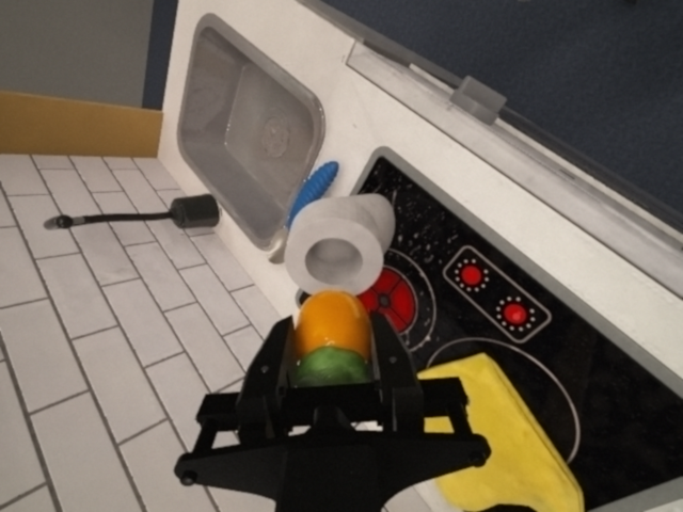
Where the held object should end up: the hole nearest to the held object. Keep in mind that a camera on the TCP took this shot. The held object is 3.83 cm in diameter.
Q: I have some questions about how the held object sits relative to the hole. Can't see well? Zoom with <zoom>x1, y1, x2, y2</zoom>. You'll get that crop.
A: <zoom>190, 130, 460, 400</zoom>
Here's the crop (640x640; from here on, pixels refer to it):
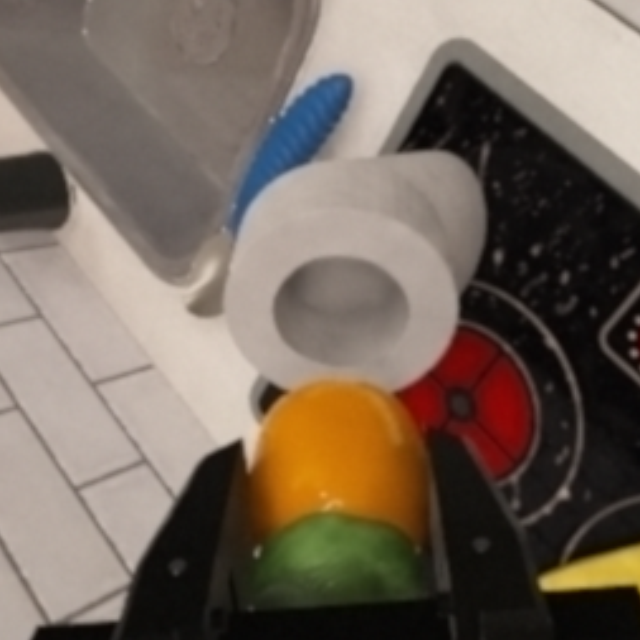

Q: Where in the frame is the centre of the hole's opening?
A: (340, 313)

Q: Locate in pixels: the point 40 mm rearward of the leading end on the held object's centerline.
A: (339, 578)

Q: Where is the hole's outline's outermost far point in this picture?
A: (339, 367)

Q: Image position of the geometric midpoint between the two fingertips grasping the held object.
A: (338, 476)

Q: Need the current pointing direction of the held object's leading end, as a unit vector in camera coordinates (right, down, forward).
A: [-0.01, -0.67, 0.74]

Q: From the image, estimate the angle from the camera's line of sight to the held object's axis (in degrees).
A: 50.4°

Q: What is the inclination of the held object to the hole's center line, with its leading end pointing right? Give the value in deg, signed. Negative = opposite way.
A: -1.0

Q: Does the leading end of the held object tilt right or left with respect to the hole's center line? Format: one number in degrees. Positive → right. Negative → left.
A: -1.0

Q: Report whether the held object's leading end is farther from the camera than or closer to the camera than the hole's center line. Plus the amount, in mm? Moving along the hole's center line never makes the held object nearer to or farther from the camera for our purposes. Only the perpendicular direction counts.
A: closer, 10 mm

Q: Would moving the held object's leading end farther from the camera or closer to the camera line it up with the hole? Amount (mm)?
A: farther, 10 mm

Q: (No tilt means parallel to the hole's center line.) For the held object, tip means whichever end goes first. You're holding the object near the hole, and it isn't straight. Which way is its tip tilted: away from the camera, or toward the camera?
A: toward

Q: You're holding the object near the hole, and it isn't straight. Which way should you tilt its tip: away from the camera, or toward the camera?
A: away

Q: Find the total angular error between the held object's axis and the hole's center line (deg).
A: 8.1°
